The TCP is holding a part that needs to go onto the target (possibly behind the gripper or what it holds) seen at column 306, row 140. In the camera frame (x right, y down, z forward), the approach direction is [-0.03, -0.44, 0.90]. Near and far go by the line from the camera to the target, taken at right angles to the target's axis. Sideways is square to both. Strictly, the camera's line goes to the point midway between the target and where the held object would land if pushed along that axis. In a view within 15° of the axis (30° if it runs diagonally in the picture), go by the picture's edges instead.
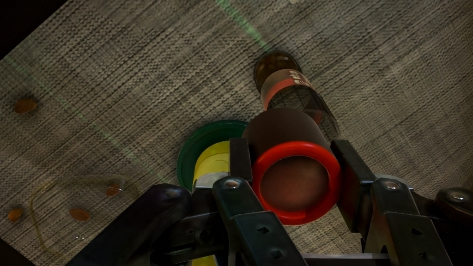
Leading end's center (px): x=281, y=145
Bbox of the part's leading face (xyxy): [240, 106, 321, 181]
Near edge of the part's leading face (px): x=267, y=109
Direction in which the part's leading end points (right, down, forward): [-0.02, -0.42, 0.91]
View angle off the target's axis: 29.3°
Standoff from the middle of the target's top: 5 mm
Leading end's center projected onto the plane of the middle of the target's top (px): x=279, y=140
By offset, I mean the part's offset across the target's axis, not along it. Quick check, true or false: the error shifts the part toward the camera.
True
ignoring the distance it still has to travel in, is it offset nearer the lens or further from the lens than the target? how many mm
nearer the lens, 5 mm
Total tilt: 1.1°
